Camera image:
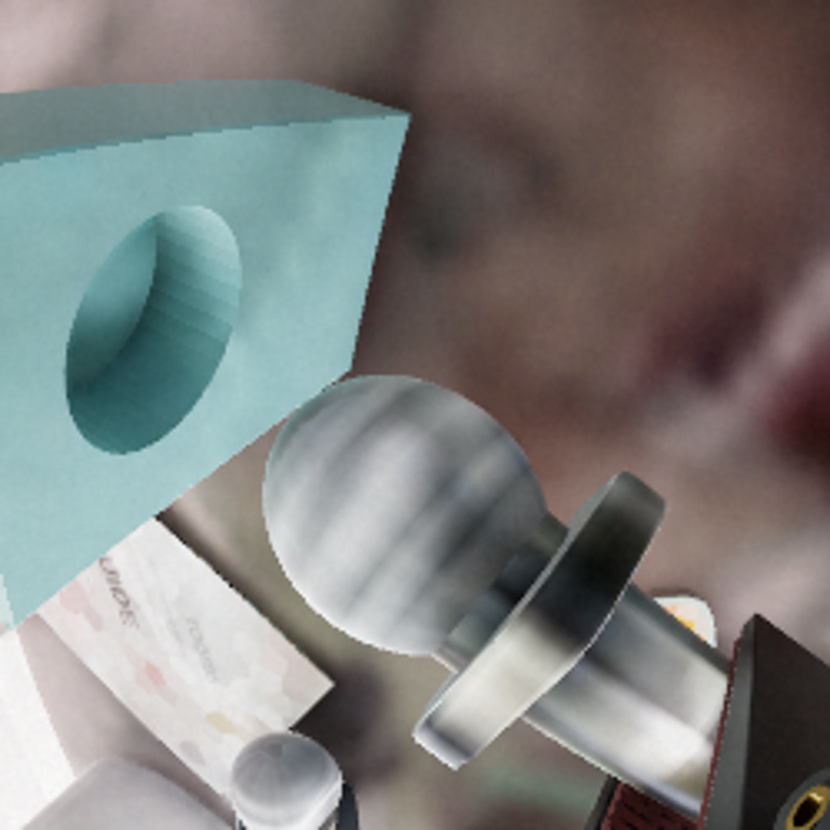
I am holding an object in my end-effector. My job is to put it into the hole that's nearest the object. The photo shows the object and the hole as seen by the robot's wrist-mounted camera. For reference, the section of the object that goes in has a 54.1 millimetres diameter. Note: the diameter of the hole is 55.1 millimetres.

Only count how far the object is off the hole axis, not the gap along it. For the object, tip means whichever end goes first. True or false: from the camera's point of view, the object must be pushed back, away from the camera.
False

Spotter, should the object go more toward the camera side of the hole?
Yes

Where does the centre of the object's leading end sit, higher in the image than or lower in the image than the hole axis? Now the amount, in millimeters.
lower, 3.3 mm

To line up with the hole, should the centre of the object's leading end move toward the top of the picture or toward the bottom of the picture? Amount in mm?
up, 3.3 mm
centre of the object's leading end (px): (297, 420)
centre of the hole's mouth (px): (161, 334)
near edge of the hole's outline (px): (85, 290)
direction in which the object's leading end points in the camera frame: [-0.79, -0.61, 0.11]
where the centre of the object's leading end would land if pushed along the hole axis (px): (193, 367)
